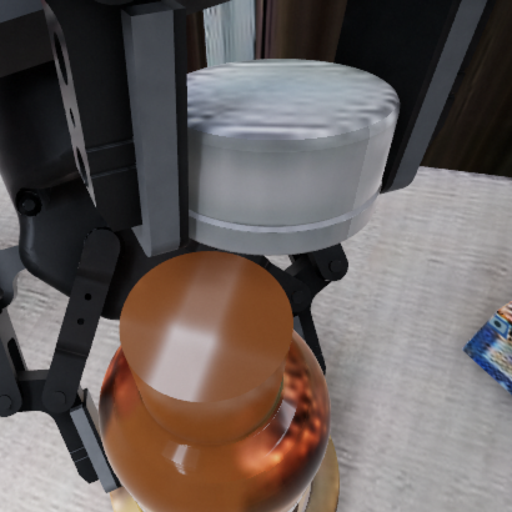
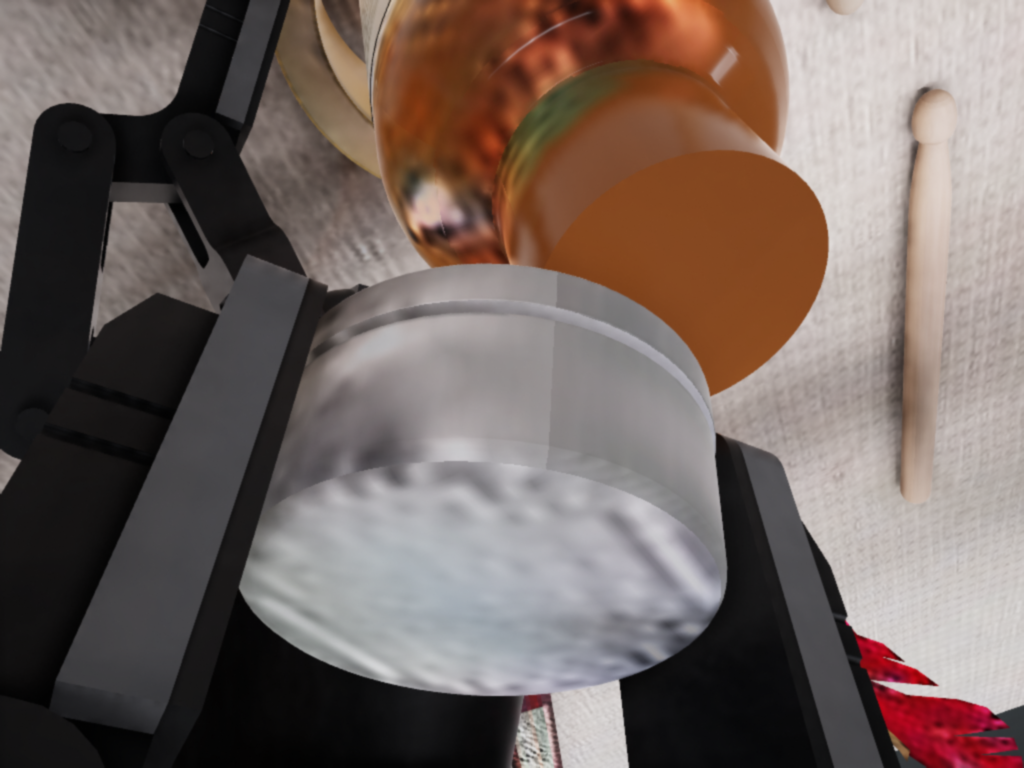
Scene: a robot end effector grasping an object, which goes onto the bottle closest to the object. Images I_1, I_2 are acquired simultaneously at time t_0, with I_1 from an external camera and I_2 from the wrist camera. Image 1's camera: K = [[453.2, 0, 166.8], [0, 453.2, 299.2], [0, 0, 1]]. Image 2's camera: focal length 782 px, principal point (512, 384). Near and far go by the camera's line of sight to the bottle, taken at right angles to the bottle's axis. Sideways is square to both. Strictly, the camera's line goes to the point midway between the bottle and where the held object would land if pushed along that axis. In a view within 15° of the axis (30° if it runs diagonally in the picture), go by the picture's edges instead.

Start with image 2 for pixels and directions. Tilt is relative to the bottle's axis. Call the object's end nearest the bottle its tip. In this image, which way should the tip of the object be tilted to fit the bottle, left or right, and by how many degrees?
Left, 15 degrees

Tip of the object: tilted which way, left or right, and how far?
15° to the right

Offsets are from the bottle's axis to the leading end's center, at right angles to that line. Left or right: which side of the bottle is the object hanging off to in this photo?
left

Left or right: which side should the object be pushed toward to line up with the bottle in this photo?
right
